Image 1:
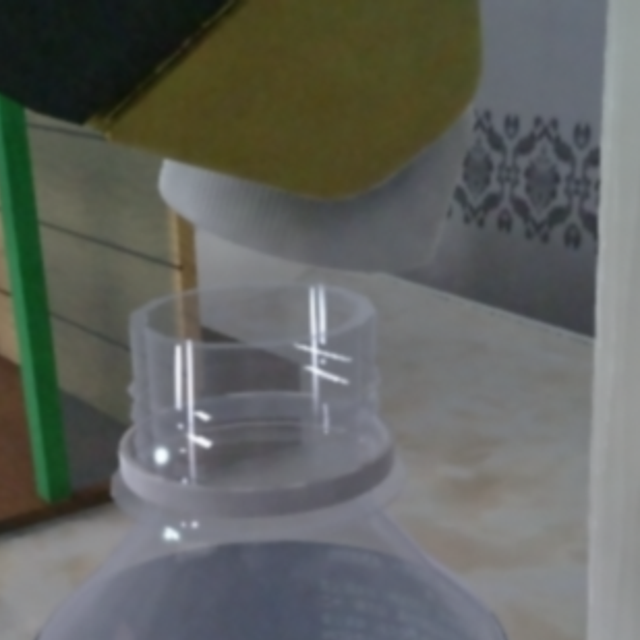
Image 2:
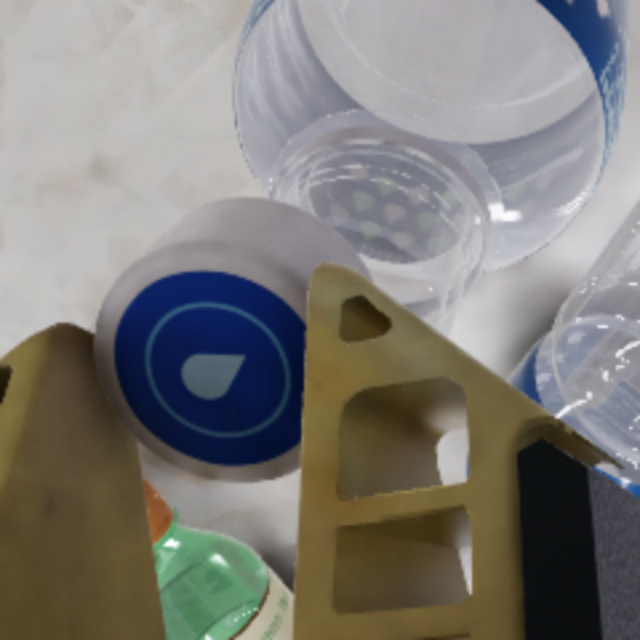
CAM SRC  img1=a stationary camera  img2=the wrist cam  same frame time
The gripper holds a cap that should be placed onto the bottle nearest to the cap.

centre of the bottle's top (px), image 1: (250,312)
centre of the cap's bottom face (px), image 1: (297,216)
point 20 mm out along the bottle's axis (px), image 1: (241,110)
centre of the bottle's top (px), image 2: (351,301)
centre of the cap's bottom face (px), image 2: (257,316)
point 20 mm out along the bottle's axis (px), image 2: (307,413)
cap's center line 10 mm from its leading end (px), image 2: (231,351)
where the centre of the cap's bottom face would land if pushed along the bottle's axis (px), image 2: (276,276)
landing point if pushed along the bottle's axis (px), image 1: (299,289)

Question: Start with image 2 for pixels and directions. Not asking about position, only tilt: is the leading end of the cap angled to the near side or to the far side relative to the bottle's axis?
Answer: far side

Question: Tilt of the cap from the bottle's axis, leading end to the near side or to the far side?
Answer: far side

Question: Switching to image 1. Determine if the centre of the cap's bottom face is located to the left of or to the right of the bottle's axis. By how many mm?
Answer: 5.4 mm right

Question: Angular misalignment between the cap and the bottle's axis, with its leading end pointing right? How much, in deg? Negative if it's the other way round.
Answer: -16

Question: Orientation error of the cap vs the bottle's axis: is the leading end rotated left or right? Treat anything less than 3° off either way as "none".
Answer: left
